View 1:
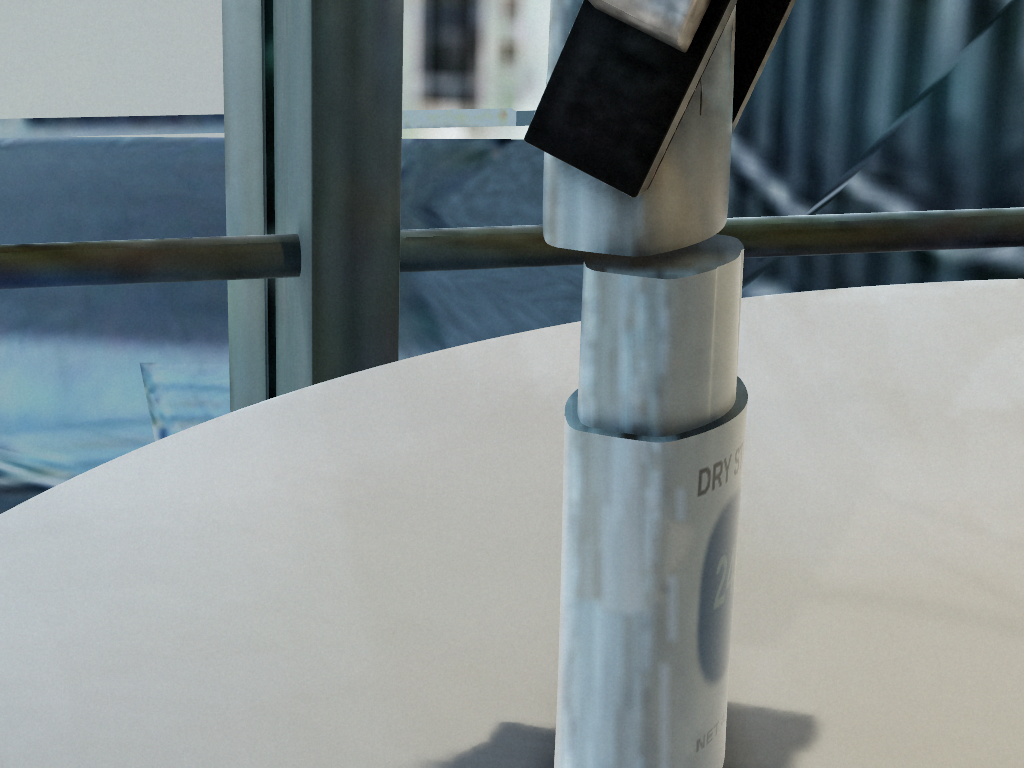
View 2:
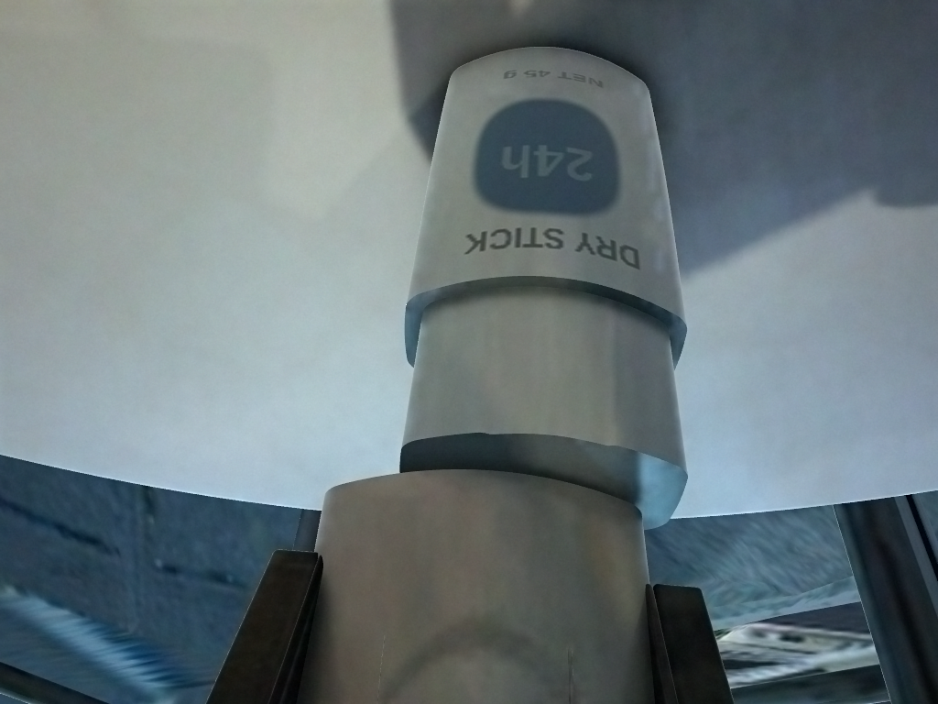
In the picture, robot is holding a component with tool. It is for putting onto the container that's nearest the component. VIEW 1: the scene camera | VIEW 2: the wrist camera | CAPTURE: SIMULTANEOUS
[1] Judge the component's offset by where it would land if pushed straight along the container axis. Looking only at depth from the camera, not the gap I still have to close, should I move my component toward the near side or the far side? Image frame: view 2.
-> Toward the near side.

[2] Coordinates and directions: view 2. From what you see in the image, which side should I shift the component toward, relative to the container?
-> The right
